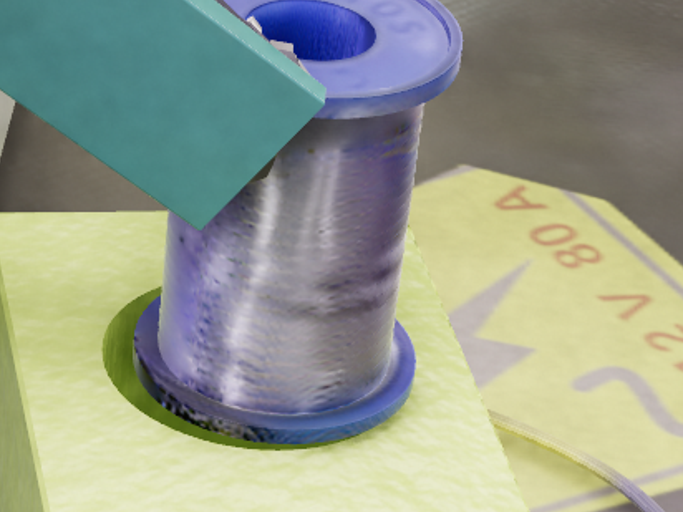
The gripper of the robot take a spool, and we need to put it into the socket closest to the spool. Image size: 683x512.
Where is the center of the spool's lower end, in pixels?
(274, 361)
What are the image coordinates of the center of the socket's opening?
(254, 359)
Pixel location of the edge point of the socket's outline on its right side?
(406, 378)
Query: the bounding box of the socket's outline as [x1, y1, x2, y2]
[102, 275, 404, 450]
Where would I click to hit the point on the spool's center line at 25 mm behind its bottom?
(289, 208)
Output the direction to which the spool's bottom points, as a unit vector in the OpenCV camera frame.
[-0.10, 0.85, 0.51]
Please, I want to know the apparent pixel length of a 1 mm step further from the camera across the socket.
4.0
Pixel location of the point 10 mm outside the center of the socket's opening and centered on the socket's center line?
(262, 299)
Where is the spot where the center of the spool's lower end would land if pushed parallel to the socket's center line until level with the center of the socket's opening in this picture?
(273, 369)
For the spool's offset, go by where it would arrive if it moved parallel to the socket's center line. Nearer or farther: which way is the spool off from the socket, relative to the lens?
Nearer
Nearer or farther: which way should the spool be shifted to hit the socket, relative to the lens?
Farther
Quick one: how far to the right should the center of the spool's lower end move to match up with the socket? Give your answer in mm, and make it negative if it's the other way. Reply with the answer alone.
-2.8
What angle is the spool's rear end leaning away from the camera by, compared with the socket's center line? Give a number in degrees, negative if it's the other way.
0
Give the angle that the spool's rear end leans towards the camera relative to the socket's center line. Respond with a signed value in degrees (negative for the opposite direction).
0
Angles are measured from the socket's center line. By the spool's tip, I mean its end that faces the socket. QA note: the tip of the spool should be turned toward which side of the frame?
Left
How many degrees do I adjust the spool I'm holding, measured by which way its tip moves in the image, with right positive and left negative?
-2°
